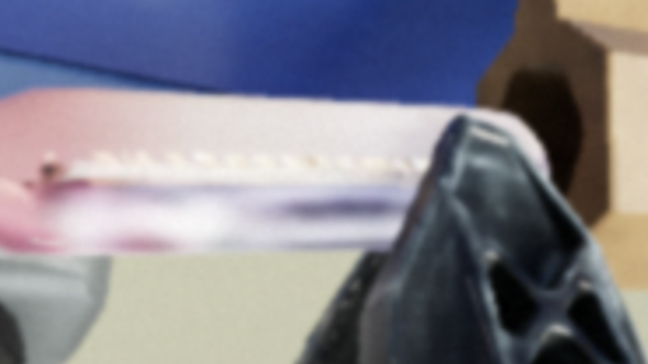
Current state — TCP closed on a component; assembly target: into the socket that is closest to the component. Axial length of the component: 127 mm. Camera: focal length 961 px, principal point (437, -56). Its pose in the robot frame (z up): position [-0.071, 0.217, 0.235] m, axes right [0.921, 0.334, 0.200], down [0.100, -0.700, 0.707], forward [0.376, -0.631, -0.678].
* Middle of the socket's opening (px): (534, 139)
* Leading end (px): (521, 178)
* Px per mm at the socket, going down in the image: 7.7
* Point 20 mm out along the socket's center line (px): (398, 126)
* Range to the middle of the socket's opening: 13.0 cm
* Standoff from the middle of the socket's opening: 1.6 mm
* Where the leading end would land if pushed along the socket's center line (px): (531, 179)
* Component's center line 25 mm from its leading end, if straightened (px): (344, 165)
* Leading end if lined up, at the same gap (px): (524, 138)
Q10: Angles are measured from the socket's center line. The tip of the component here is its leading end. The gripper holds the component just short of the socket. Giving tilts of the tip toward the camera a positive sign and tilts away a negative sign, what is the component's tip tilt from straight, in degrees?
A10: -8°
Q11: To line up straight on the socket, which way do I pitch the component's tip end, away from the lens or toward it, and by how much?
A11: Toward the lens, 8°
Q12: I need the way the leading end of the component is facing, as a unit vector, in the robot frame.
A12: [0.98, -0.19, -0.11]
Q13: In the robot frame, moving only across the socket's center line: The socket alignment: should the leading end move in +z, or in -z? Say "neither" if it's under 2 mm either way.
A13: -z
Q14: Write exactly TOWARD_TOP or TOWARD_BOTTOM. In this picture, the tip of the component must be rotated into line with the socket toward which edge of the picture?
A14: TOWARD_BOTTOM
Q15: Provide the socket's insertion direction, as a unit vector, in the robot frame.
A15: [1.00, -0.10, 0.00]
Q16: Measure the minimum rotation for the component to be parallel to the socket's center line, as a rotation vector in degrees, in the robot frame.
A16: [-1, -6, 5]
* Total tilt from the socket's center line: 8 deg
